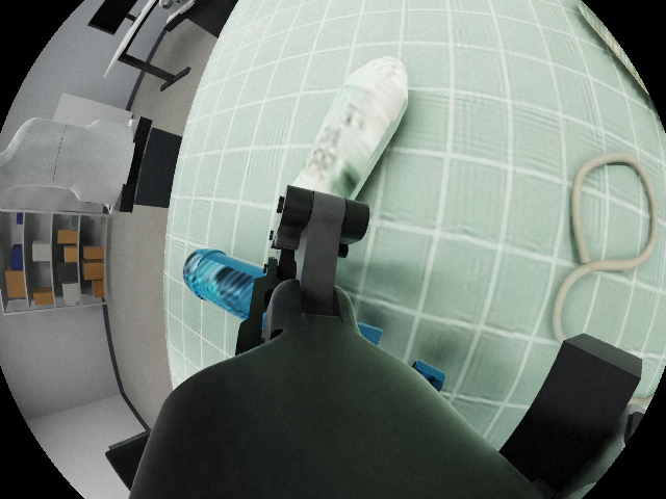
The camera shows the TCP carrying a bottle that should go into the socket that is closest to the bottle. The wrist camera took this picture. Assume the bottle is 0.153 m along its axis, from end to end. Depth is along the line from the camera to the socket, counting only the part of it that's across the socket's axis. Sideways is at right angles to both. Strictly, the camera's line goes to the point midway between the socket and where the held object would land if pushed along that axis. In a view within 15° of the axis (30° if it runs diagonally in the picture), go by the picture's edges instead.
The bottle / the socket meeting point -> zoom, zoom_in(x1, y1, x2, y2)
zoom_in(350, 310, 460, 420)
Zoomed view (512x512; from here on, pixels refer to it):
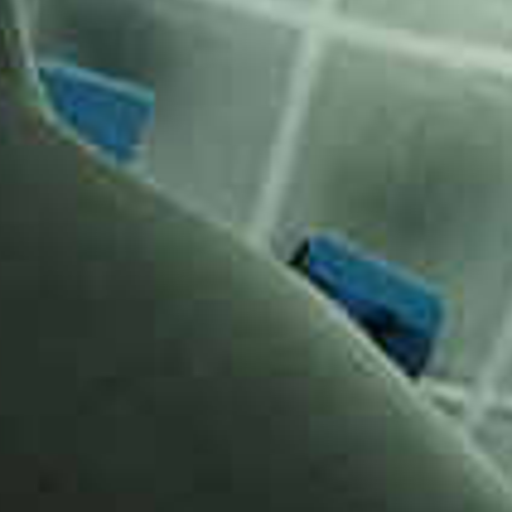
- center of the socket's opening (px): x=278, y=294
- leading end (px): x=136, y=145
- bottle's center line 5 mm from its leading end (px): x=99, y=133
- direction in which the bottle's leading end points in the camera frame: [0.91, 0.24, -0.33]
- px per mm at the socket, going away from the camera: 1.1
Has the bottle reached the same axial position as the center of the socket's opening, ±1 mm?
no
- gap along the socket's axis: 24.9 mm
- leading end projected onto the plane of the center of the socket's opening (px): x=310, y=233
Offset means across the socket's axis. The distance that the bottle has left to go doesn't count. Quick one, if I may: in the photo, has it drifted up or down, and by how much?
Up, 8.5 mm
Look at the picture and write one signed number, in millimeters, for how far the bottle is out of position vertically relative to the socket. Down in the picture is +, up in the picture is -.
-8.5 mm
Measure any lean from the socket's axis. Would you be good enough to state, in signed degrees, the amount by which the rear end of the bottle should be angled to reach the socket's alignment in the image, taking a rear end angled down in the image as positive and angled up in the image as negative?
-10°
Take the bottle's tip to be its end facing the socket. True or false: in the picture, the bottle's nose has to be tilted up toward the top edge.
False
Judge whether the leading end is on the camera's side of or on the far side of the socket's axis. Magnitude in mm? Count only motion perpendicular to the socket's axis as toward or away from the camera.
Hard to tell from this view: probably between 12.0 mm to the camera's side and 6.0 mm to the far side. A closer look or another angle would help.
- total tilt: 10°
